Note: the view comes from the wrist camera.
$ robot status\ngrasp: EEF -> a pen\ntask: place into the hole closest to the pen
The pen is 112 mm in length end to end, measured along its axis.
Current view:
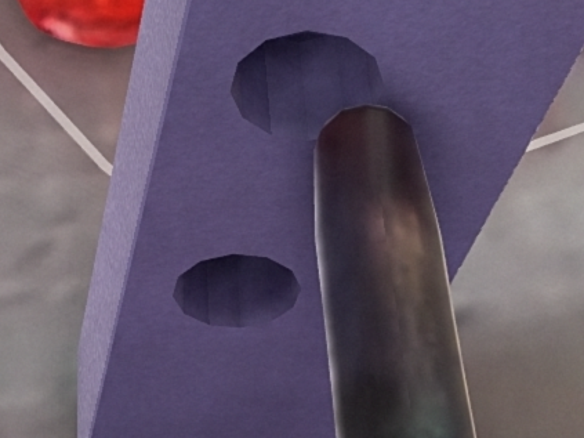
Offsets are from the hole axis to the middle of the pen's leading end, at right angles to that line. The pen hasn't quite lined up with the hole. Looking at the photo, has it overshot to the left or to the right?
It has overshot to the right.

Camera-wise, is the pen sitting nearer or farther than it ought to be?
farther

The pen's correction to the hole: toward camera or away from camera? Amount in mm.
Toward camera, 4.5 mm.
